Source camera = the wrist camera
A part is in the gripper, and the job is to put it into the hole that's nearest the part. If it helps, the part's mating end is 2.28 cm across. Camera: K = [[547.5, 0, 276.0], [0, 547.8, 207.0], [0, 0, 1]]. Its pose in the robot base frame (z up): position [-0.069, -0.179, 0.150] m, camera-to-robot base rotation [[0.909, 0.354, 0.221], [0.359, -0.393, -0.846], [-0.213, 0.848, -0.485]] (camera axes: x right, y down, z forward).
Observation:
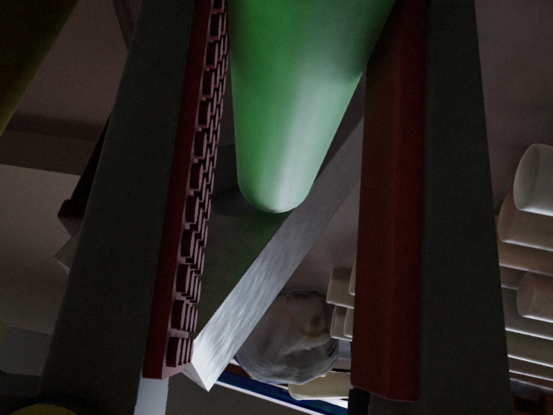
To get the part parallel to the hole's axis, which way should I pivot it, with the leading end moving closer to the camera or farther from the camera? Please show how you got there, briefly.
If it were straight, the part would be seen about 33° from end-on
It's seen about 16° from end-on
Its back end leans 33 - 16 = 17° closer to the camera, so its leading end points farther from the camera
Final answer: Closer
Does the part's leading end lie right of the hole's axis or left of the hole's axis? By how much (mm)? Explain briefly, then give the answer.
Leading end at (274, 177), hole at (235, 178)
Gap along the axis ≈ 3.2 mm
Pushed straight in, it lands at (274, 182)
Its miss has a component of 39.0 px right
Scale that way ≈ 3.21 px/mm
Offset = 39.0 / 3.21 = 12.1 mm
Final answer: Right, 12.1 mm
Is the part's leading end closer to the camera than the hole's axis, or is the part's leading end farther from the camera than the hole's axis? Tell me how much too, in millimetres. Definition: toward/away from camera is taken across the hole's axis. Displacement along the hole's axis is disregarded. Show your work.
Leading end at (274, 177), hole at (235, 178)
Gap along the axis ≈ 3.2 mm
Pushed straight in, it lands at (274, 182)
Its miss has a component of 7.4 px closer to the camera
Scale that way ≈ 2.7 px/mm
Offset = 7.4 / 2.7 = 2.7 mm
Final answer: Closer, 2.7 mm
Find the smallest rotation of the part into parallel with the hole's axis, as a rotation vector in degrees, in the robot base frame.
[-15, -6, 7]
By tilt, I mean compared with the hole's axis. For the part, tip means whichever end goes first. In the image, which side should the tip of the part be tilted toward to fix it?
Right
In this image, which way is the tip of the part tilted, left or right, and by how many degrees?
Left, 2 degrees
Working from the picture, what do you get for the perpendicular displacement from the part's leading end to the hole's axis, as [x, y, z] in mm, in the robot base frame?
[-11.5, -4.7, 1.0]
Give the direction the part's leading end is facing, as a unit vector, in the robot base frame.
[0.24, -0.93, -0.28]
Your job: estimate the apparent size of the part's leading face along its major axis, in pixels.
75 px
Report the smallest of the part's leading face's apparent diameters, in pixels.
71 px
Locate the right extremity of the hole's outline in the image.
(278, 175)
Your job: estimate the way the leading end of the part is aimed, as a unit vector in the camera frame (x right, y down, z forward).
[-0.05, 0.22, 0.97]
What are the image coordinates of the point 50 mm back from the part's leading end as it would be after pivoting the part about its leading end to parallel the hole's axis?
(272, 56)
